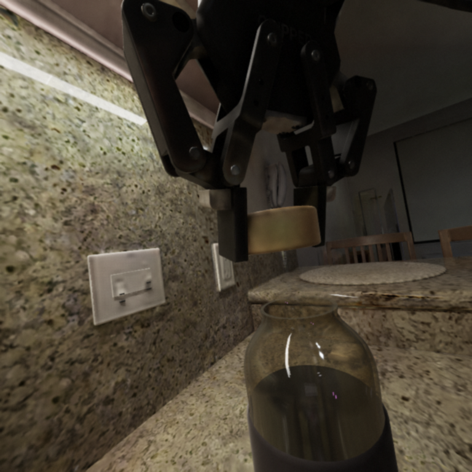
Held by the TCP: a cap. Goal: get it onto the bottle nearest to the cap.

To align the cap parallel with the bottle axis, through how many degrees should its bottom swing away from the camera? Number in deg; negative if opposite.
-1
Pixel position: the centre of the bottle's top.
[297, 305]
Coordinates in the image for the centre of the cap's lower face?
[276, 249]
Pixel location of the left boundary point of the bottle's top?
[259, 308]
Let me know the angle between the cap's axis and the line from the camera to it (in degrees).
87 degrees
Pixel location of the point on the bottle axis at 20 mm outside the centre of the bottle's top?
[291, 269]
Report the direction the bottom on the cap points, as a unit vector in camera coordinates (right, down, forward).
[0.13, 0.99, -0.03]
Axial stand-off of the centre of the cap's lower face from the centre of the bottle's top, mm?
32 mm
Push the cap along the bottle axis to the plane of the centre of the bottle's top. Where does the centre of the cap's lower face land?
[284, 303]
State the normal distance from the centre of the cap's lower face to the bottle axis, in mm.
9 mm
